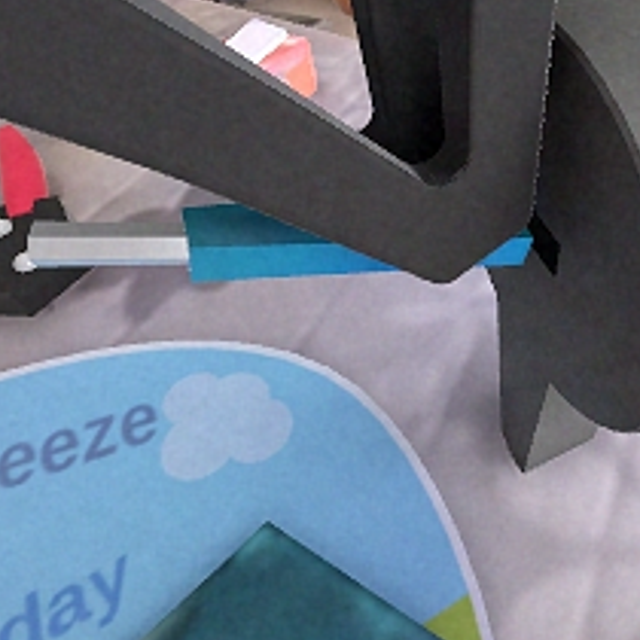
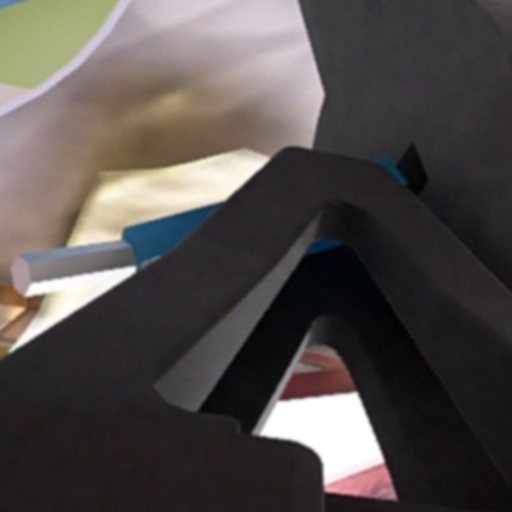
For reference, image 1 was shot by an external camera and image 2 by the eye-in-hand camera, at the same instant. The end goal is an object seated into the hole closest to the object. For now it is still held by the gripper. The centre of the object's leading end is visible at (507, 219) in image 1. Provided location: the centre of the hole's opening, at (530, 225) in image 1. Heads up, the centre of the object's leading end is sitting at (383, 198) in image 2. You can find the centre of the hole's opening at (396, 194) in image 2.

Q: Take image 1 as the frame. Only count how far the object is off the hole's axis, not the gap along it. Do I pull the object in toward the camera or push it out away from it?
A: Push it out away from the camera, 0.6 mm.

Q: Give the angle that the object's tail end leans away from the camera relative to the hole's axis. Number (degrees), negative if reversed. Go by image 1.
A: -12

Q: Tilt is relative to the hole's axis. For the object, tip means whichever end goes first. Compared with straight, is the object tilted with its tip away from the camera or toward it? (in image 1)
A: It's tilted with its tip away from the camera.

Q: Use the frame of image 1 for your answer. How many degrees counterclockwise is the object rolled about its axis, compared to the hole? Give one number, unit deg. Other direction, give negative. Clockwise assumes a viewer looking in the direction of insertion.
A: 1

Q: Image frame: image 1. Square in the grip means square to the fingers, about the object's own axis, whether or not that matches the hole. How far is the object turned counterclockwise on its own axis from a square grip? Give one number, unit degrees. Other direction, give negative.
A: -13

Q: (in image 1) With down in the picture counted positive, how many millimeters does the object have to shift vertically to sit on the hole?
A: 1.9 mm

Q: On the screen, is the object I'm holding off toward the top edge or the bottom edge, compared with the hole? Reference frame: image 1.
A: top

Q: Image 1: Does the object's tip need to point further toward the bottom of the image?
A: No

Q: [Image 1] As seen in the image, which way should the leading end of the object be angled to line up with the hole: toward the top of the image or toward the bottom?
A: top
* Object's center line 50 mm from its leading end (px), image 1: (61, 249)
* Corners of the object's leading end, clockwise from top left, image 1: (492, 177), (533, 238), (522, 264), (484, 203)
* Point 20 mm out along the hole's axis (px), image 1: (398, 271)
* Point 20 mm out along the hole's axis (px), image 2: (270, 188)
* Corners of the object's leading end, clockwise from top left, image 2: (395, 154), (414, 181), (372, 240), (355, 215)
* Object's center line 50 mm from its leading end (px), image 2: (39, 279)
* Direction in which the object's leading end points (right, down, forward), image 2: [0.74, -0.13, 0.67]
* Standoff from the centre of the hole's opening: 3.3 mm
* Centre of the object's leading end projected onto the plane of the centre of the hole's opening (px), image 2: (403, 199)
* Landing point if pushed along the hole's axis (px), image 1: (527, 212)

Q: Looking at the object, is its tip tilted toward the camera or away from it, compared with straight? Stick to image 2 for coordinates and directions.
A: away

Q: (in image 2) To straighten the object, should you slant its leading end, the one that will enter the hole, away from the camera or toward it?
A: toward
